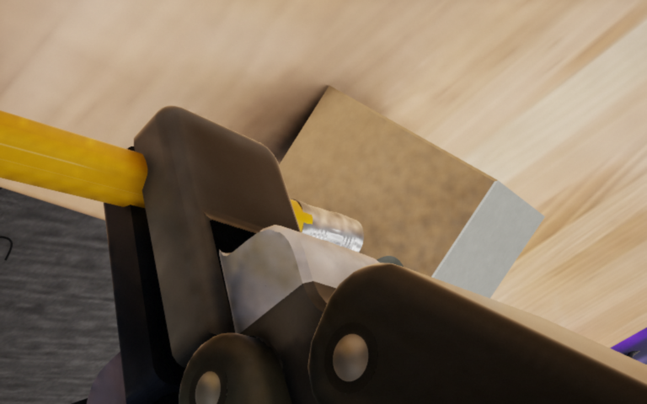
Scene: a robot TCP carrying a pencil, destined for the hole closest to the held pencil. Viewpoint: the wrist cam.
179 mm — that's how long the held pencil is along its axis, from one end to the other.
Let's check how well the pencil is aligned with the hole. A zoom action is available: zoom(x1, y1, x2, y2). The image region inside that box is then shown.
zoom(310, 84, 630, 404)
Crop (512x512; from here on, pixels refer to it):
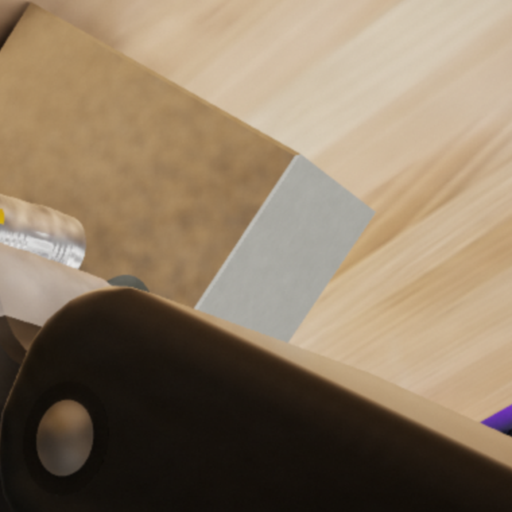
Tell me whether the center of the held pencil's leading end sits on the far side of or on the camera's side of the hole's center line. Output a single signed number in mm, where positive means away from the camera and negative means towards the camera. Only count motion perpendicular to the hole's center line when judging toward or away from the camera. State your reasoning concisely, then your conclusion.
Leading end at [61, 248], hole at [119, 310]
Gap along the axis ≈ 34.6 mm
Pushed straight in, it lands at [216, 325]
Its miss has a component of 94.2 px towards the camera
Scale that way ≈ 6.05 px/mm
Offset = 94.2 / 6.05 = 15.6 mm
Answer: -15.6
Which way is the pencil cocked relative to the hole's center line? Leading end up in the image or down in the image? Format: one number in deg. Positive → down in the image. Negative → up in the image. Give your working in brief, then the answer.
Leading end at [61, 248]
10 mm back along its center line: [0, 232]
If it were straight, that would be at [4, 221]
The difference has a component of 11.8 px down in the image
At about 9.52 px/mm, that's 11.8 / 9.52 = 1.2 mm
Its rear end leans asin(1.2 / 10) = 7° that way, so its leading end points up in the image
Answer: -7
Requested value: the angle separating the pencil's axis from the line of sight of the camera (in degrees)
41°
